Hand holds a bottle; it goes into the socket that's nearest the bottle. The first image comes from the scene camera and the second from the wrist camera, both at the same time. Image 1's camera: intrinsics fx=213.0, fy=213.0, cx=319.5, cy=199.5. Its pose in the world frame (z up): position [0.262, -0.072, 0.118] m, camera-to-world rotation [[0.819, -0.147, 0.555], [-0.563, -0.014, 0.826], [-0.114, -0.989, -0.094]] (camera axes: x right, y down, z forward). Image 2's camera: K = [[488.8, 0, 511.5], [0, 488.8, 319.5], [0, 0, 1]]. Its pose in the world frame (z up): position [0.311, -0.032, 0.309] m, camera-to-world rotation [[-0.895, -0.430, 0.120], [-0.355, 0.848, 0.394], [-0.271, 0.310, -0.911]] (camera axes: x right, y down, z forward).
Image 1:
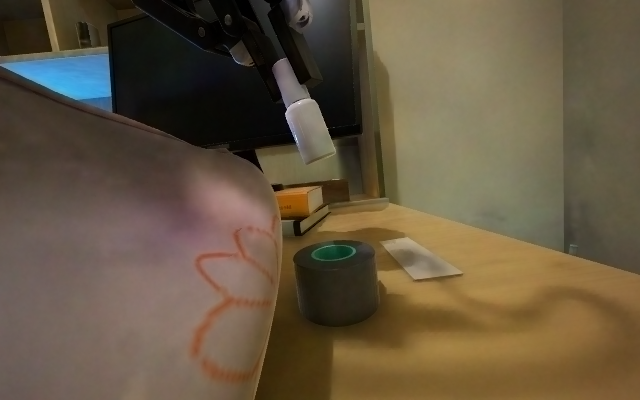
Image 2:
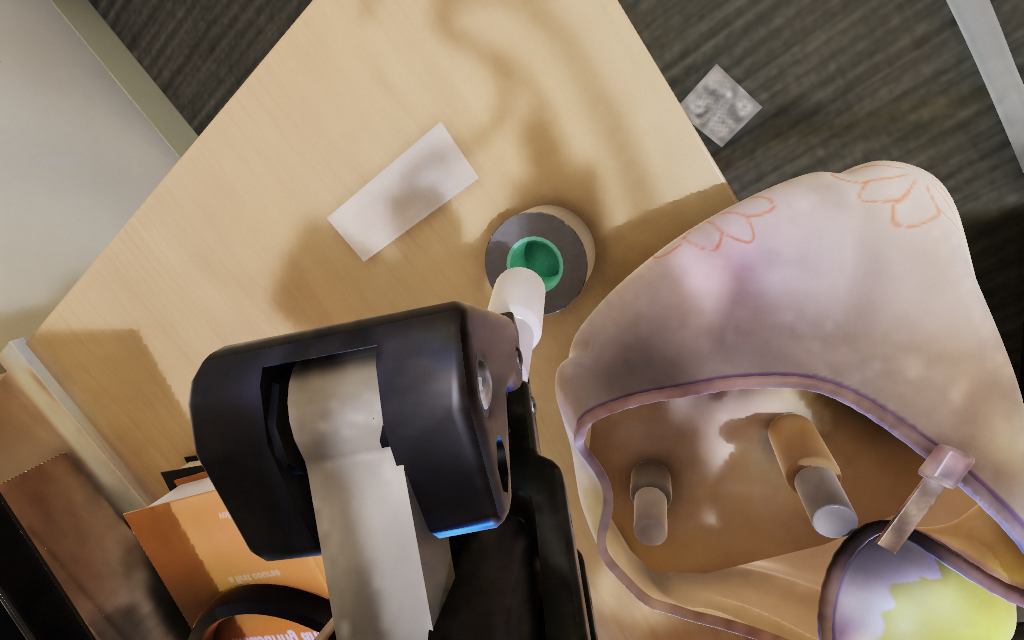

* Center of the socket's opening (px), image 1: (333, 252)
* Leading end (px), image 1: (321, 159)
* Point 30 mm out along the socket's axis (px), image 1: (328, 207)
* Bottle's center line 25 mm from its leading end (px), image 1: (304, 119)
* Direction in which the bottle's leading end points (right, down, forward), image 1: [0.38, 0.92, 0.11]
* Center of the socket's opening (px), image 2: (534, 265)
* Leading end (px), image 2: (520, 289)
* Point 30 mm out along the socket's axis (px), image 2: (519, 279)
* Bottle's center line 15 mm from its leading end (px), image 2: (516, 308)
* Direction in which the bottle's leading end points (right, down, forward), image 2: [0.10, -0.51, 0.85]
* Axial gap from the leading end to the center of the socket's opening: 60.1 mm
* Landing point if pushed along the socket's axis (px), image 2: (550, 259)
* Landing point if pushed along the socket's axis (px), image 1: (332, 257)

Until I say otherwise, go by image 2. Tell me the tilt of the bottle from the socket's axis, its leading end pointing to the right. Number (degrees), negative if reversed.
-9.7

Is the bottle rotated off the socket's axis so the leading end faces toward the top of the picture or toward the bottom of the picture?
Up

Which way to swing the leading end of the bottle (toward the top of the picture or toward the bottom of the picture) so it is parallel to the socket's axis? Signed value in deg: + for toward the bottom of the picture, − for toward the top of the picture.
12.1

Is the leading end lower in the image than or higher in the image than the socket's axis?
Higher
